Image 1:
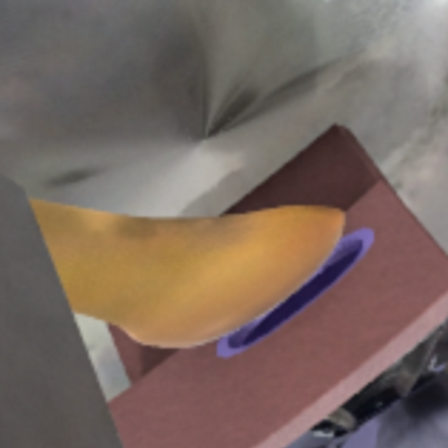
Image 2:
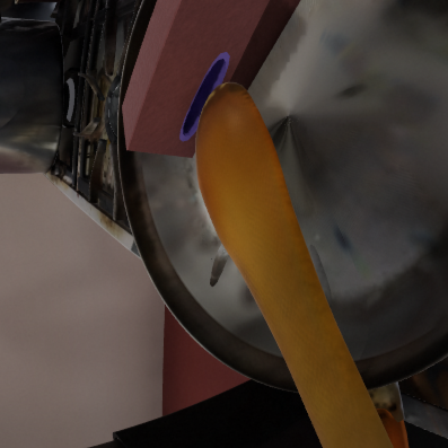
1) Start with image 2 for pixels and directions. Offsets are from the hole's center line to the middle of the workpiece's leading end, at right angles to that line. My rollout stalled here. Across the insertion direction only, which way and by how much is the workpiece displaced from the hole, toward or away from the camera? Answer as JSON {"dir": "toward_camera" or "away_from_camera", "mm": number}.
{"dir": "away_from_camera", "mm": 2}
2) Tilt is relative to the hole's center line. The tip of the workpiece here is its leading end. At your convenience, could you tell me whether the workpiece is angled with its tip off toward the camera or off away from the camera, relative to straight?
Away
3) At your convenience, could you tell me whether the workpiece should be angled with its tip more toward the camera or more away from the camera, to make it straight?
Toward
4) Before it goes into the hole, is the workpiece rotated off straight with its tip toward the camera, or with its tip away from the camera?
It's rotated with its tip away from the camera.
